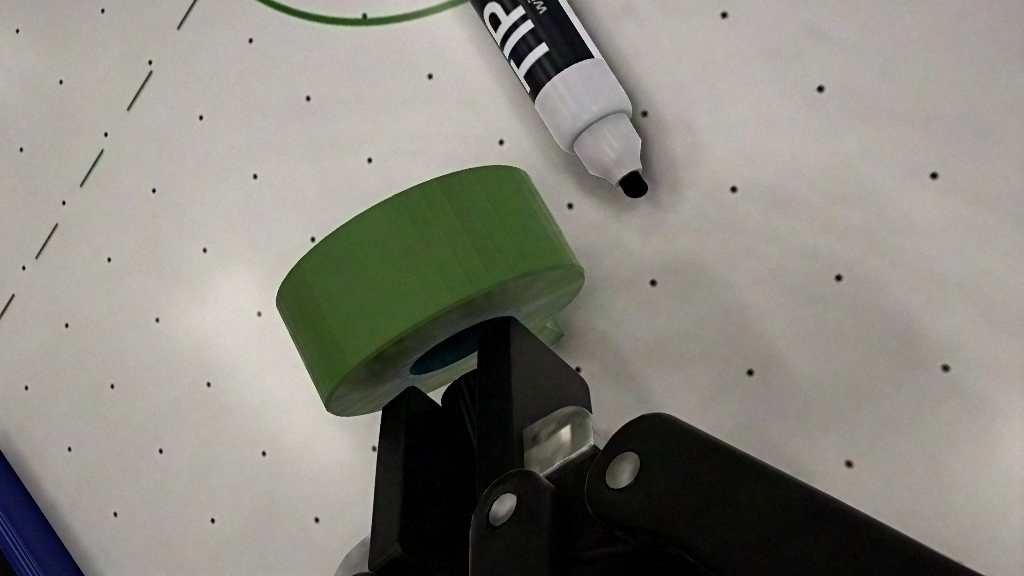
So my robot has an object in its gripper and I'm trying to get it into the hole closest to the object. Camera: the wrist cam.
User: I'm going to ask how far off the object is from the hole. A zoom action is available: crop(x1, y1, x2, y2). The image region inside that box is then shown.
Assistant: crop(330, 240, 540, 450)
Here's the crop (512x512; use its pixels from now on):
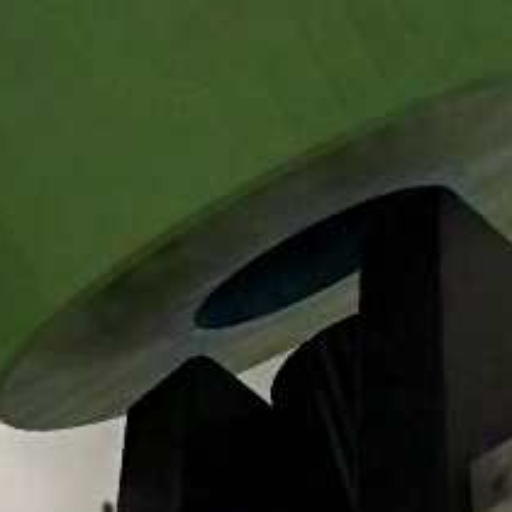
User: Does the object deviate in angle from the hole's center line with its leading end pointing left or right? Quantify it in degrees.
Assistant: 7° right
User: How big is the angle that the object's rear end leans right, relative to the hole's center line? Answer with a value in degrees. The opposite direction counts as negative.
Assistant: -7
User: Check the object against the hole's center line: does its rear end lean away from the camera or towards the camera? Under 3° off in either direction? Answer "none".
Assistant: Towards
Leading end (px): (375, 359)
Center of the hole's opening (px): (318, 258)
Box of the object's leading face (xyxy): [268, 295, 480, 420]
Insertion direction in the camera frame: [-0.47, -0.84, 0.25]
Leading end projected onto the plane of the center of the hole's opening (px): (320, 258)
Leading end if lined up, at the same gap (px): (373, 360)
